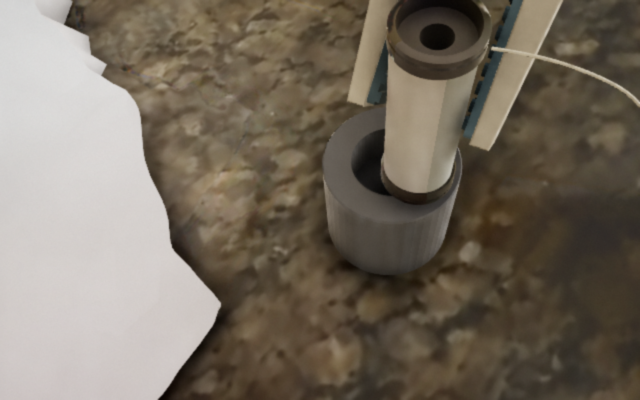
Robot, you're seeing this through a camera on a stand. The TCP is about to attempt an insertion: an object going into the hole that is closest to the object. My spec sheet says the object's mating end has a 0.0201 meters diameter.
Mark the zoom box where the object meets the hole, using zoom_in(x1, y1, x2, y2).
zoom_in(290, 0, 620, 330)
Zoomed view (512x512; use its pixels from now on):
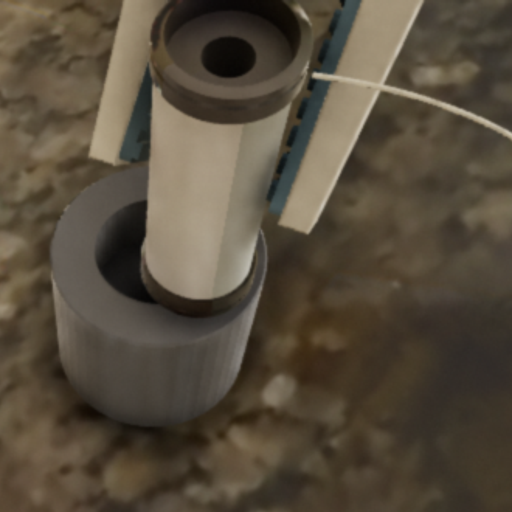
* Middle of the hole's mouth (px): (157, 250)
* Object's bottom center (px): (196, 270)
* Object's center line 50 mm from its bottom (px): (225, 81)
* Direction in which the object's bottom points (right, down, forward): [0.07, 0.46, 0.88]
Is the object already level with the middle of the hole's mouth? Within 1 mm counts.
Yes
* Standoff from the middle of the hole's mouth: 0 mm
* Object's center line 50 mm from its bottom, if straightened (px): (227, 71)
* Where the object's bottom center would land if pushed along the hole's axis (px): (196, 271)
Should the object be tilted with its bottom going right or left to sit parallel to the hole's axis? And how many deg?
0 degrees
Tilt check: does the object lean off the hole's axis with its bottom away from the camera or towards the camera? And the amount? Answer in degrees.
Away, 2 degrees
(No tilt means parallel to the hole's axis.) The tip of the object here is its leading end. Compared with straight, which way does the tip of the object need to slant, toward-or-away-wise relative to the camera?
Toward the camera
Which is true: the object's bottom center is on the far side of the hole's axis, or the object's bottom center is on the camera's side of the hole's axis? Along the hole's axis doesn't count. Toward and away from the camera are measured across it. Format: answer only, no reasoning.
Camera's side
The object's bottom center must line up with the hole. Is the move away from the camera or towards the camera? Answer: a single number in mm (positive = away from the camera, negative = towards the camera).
4
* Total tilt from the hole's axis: 2 degrees
